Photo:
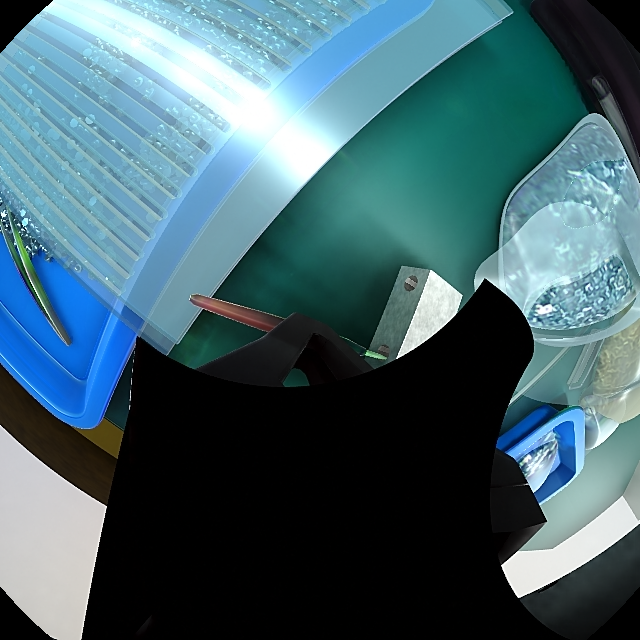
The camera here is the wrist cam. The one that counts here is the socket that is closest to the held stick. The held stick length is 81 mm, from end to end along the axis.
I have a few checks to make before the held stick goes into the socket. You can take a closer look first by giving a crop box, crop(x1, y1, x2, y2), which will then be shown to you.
crop(340, 310, 440, 410)
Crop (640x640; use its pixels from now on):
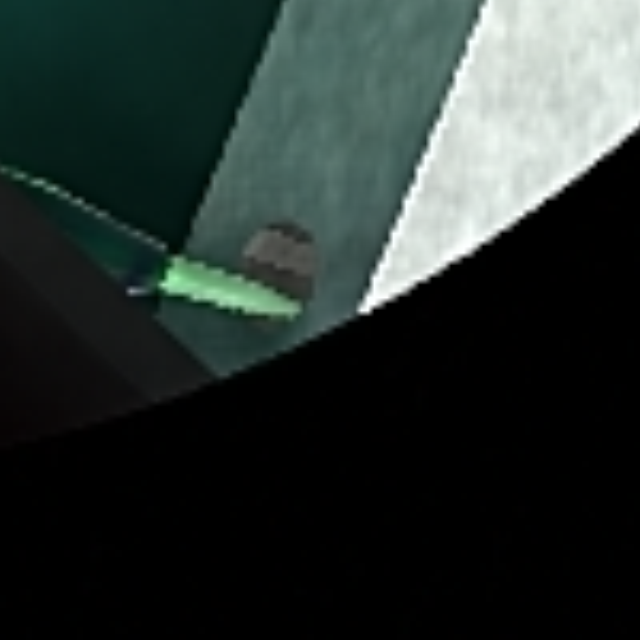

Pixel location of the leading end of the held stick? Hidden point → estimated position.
(293, 309)

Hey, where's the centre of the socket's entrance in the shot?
(276, 275)

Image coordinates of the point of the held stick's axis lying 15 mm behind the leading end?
(129, 260)

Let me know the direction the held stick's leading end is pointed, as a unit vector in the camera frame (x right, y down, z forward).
[0.81, 0.28, 0.51]

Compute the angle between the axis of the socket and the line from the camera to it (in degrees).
42.9°

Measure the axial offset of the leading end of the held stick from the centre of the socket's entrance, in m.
0.0025 m

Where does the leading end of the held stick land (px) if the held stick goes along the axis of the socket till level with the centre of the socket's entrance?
(316, 316)

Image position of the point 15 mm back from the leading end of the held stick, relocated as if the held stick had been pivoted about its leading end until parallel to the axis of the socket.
(137, 258)

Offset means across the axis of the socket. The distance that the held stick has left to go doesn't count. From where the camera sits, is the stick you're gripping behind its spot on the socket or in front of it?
In front

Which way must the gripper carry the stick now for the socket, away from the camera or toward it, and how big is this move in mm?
Away from the camera, 4.8 mm.

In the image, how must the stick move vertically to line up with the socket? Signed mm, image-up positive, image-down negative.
+1.8 mm

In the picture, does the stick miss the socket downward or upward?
It misses downward in the picture.
